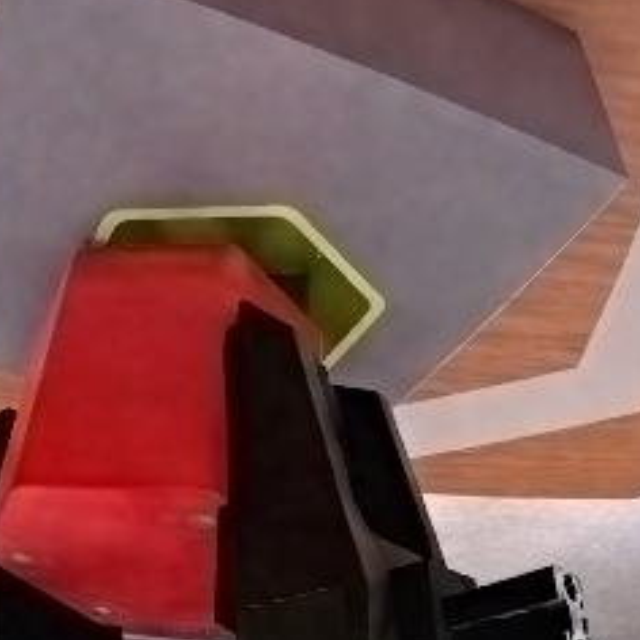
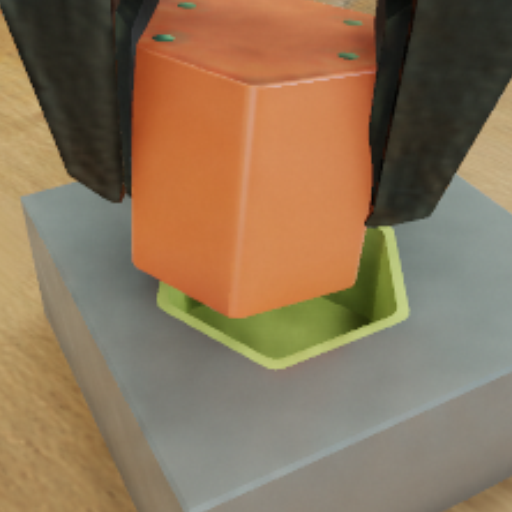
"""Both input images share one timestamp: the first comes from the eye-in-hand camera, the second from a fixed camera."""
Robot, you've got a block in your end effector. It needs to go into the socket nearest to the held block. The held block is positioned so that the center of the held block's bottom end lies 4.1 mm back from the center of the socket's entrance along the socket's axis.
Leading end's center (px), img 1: (177, 339)
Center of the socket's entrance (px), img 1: (220, 310)
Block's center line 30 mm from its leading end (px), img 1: (152, 510)
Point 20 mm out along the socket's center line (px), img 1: (208, 424)
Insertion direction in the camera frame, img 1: [0.11, -0.73, 0.67]
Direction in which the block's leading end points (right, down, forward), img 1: [0.11, -0.66, 0.74]
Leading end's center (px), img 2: (243, 241)
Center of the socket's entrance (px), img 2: (279, 266)
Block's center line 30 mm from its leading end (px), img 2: (257, 85)
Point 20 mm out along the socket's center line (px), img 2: (283, 173)
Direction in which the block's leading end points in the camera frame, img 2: [-0.06, 0.83, 0.55]
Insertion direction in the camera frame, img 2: [0.01, 0.79, 0.61]
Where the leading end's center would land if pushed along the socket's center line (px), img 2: (243, 259)
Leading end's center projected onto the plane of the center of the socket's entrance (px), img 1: (179, 317)
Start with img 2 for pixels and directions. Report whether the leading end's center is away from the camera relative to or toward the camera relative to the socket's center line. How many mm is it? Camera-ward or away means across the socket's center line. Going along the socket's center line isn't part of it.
Away, 1.8 mm
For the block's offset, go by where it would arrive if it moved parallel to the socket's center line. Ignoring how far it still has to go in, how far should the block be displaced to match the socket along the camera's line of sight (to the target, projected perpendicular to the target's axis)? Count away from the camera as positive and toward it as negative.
-1.8 mm
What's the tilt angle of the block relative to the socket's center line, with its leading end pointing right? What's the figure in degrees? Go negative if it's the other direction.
-3.9
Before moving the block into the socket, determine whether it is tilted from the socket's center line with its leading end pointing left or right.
Left
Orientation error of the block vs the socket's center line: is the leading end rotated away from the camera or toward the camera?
Toward
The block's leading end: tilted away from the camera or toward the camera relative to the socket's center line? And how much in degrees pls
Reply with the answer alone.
Toward, 4.4°
